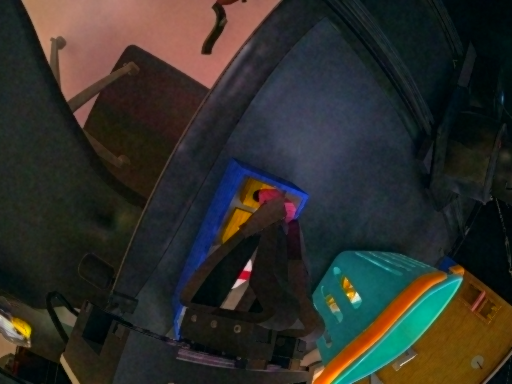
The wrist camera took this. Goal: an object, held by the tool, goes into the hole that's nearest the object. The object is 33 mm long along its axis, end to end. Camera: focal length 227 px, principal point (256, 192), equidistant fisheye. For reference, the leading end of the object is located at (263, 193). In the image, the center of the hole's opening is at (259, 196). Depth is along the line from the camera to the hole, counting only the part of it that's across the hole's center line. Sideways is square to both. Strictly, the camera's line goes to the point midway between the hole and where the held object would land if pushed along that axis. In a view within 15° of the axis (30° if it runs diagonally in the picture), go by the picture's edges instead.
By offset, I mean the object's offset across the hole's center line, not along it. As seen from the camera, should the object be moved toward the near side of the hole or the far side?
far
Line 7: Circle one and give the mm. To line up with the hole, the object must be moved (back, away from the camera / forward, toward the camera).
Back, away from the camera, 5 mm
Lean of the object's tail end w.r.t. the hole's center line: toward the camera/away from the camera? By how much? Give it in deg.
Away, 5 deg
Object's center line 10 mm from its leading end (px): (268, 198)
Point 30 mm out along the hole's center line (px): (274, 213)
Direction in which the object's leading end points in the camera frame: [-0.40, -0.41, 0.82]
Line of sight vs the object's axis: 36 deg
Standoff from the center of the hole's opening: 9 mm
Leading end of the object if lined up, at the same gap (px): (263, 200)
